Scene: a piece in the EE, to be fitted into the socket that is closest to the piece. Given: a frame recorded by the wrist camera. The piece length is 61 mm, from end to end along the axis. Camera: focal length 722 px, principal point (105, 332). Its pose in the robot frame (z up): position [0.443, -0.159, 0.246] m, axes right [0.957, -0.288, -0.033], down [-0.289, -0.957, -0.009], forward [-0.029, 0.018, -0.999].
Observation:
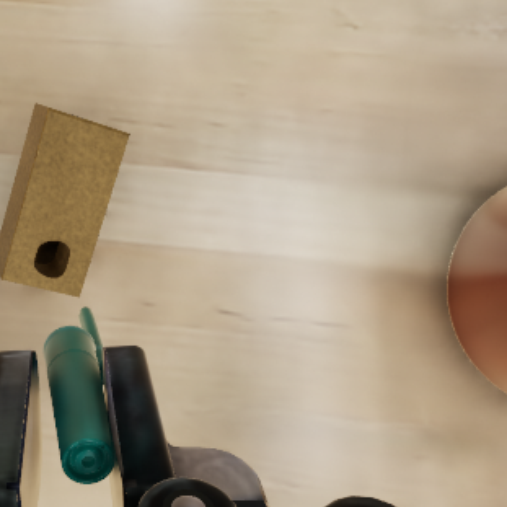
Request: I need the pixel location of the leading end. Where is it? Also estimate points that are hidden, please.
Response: (84, 312)
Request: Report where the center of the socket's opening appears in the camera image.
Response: (51, 259)
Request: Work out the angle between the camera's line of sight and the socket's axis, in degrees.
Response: 18°
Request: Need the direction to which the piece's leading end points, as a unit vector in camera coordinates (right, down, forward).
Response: [-0.10, -0.38, 0.92]
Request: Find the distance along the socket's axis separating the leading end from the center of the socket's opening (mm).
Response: 32.5 mm
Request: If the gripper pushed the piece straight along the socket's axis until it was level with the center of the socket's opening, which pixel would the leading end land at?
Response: (55, 272)
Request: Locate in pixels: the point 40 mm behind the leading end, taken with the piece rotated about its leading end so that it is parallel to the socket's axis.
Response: (140, 388)
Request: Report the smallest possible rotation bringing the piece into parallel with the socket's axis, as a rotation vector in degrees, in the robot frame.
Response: [1, 8, 4]
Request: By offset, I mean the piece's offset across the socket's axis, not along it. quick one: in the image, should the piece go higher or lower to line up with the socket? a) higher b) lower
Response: a
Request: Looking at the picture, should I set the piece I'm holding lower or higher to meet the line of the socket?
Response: higher
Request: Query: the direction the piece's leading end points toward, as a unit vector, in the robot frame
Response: [-0.01, 0.41, -0.91]
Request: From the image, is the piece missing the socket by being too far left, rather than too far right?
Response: No
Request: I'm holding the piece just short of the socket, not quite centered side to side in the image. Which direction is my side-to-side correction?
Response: Leftward.
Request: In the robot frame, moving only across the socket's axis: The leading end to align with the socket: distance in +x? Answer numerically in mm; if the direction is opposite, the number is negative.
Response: 0.3
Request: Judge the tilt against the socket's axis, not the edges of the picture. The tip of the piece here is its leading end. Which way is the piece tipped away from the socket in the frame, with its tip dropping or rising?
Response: rising
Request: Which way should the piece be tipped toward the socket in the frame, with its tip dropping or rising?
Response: dropping
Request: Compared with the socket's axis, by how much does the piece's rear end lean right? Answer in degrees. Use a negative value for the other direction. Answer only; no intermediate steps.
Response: -9
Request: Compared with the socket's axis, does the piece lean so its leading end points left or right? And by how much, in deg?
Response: Right, 9°
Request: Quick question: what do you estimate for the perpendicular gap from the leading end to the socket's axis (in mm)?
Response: 3.7 mm
